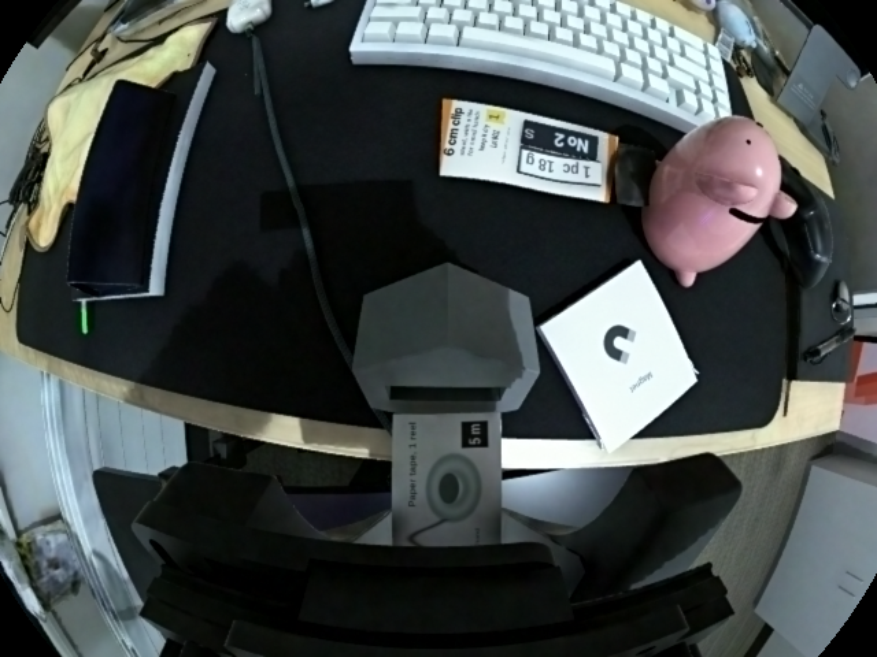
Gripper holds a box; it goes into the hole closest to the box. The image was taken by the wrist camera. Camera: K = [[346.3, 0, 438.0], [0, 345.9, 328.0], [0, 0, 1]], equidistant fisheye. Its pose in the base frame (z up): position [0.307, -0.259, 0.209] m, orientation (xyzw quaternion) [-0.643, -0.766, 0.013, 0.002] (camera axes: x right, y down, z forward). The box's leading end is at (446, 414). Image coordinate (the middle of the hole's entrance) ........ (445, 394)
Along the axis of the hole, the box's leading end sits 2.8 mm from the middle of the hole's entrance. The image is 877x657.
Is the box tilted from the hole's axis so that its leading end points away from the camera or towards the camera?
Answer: towards
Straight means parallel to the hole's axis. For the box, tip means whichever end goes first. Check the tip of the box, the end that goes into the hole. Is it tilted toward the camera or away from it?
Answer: Toward the camera
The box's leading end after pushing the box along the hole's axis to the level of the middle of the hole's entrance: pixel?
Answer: (446, 408)
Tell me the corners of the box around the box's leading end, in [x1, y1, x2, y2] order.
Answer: [392, 411, 500, 416]
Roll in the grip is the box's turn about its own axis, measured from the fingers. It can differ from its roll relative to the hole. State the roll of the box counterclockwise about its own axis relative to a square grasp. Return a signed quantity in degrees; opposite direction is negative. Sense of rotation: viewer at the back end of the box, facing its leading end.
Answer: 2
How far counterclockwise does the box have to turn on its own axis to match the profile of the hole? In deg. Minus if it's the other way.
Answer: -2
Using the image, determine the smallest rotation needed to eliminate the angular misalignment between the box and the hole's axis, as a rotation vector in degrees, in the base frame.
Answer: [3, -12, -1]
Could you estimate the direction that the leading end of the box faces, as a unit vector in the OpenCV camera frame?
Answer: [0.00, -0.94, 0.34]
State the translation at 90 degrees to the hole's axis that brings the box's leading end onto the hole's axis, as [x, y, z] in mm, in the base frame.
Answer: [-9.5, -2.3, 16.0]
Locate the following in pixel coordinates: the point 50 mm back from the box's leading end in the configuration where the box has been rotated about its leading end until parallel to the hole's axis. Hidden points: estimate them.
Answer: (445, 522)
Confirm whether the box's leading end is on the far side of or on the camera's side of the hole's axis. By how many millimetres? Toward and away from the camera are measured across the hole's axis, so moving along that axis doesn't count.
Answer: far side, 18.8 mm
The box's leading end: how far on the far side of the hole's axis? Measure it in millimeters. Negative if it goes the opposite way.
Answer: 18.8
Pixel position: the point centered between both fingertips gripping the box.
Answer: (444, 516)
